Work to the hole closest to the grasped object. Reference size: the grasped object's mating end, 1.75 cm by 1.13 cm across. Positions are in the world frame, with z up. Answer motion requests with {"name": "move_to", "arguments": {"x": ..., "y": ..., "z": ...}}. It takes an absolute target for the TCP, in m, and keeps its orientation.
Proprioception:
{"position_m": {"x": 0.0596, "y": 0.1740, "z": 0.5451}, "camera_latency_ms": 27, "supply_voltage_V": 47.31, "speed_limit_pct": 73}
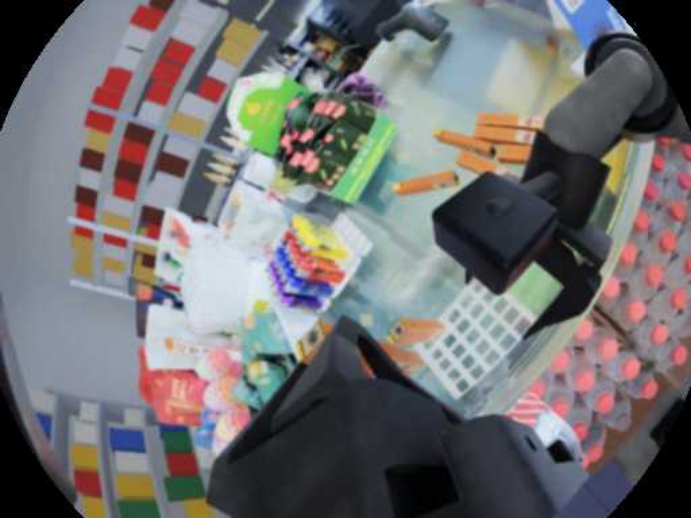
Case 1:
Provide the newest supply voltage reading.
47.31 V

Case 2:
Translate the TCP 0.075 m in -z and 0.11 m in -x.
{"name": "move_to", "arguments": {"x": -0.0504, "y": 0.1740, "z": 0.4701}}
